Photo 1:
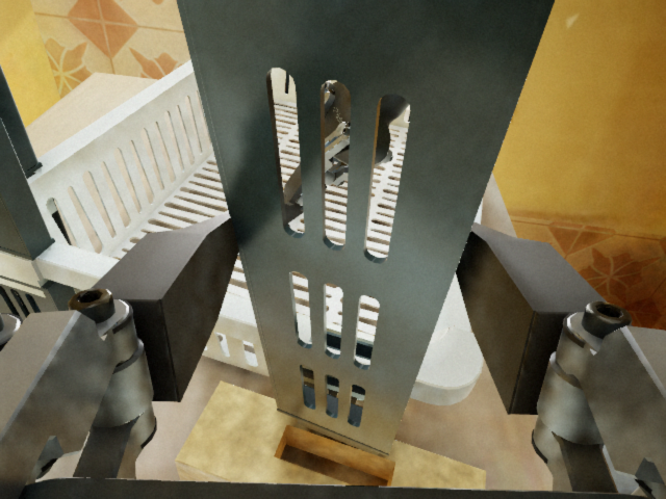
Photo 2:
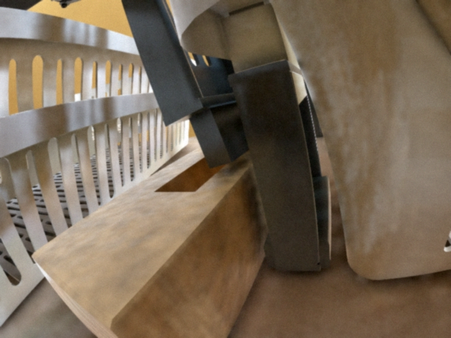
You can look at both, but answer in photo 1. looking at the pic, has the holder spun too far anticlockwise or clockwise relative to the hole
clockwise
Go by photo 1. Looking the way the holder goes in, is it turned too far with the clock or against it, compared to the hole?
With it
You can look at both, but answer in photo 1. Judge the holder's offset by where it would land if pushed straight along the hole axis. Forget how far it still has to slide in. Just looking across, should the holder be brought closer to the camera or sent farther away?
closer
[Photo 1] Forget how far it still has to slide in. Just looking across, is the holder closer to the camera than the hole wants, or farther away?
farther away
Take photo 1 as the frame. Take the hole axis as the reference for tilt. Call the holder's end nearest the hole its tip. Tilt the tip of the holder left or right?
Left
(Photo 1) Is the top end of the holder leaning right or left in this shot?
Left.
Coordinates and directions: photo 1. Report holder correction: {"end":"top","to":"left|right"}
{"end":"top","to":"right"}
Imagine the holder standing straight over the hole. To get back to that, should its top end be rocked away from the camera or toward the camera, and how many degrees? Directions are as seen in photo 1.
Away from the camera, 11 degrees.
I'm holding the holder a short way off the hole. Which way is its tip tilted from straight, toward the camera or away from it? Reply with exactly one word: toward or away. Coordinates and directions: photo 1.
away
